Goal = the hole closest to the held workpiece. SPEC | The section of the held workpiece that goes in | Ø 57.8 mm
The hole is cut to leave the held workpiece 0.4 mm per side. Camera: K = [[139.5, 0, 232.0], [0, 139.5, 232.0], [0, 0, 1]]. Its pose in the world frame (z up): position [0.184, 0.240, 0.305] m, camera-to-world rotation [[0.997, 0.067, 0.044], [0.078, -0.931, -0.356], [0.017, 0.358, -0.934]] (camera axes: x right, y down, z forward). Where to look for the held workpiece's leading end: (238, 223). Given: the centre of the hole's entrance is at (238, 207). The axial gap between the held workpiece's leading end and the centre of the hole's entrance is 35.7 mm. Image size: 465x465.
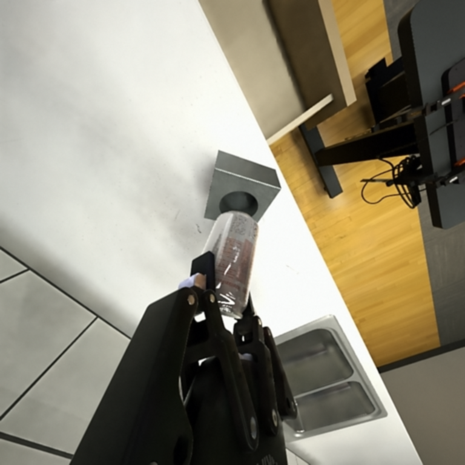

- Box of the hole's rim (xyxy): [219, 191, 258, 220]
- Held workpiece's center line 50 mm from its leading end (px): (228, 256)
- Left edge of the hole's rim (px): (219, 207)
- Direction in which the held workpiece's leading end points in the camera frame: [0.25, -0.79, 0.57]
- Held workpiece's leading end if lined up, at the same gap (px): (238, 225)
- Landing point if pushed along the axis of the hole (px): (238, 205)
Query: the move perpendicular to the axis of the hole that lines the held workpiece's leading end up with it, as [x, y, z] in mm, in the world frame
[0.3, -3.9, -2.4]
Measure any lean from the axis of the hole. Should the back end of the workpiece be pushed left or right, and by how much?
Right, 13°
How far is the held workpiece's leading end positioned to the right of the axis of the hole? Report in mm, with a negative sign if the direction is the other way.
0.2
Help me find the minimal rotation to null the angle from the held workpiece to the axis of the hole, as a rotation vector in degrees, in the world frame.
[-3, 11, 7]
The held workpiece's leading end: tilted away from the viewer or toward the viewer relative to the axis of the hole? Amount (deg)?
Toward, 1°
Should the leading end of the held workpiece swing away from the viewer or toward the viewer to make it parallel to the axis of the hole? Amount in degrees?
Away, 1°
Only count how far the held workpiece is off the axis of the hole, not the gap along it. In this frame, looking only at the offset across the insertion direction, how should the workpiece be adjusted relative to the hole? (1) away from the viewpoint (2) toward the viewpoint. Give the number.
1
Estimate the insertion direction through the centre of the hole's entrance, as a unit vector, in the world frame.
[0.00, 0.52, -0.85]
